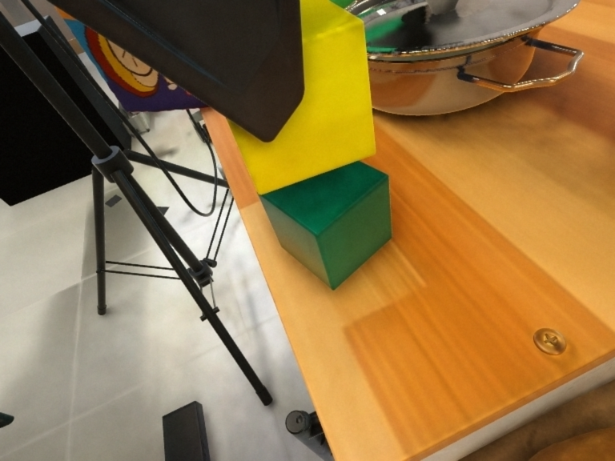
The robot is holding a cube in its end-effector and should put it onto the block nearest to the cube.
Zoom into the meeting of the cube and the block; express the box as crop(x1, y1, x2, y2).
crop(280, 50, 540, 310)
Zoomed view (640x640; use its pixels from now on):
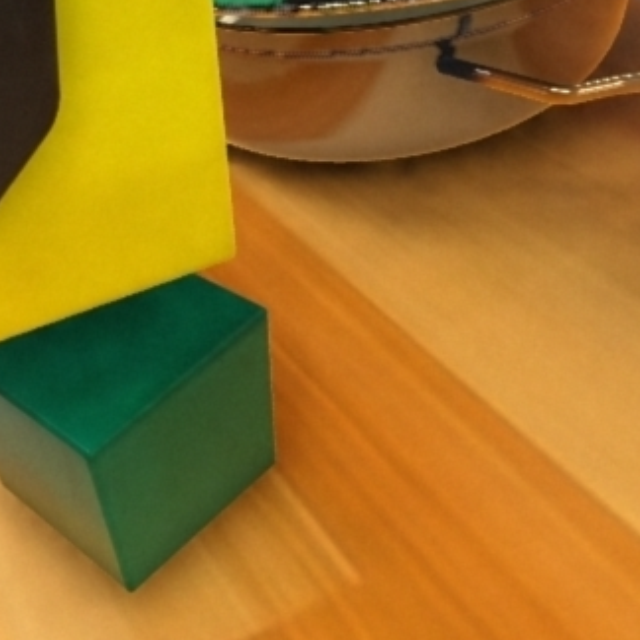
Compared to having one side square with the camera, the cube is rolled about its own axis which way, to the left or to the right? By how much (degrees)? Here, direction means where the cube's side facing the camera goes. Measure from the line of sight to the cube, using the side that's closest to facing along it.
Right, 7 degrees
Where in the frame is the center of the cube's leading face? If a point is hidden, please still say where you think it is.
(55, 236)
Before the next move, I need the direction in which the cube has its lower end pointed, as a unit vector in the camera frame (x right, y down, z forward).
[0.22, 0.68, 0.70]
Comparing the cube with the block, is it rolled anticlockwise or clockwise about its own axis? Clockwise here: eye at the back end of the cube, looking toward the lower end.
Clockwise
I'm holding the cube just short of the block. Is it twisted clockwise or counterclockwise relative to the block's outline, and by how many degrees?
Clockwise, 24 degrees.
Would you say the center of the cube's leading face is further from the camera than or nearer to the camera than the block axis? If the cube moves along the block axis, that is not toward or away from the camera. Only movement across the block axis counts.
Nearer
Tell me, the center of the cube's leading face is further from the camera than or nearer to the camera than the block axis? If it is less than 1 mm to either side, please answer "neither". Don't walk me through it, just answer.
Nearer
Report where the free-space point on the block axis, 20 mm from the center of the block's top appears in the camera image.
(60, 182)
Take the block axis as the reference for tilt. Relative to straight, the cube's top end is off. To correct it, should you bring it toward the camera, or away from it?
toward
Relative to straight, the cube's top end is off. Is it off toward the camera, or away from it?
away
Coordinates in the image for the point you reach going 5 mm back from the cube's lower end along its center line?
(44, 195)
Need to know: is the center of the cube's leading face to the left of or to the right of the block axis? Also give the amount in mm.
Left, 1.9 mm
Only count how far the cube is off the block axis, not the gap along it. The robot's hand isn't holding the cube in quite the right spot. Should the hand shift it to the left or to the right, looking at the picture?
It should shift it to the right.
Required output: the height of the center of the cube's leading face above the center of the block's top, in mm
14.7 mm
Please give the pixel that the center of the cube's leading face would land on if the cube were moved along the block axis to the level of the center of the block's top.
(83, 337)
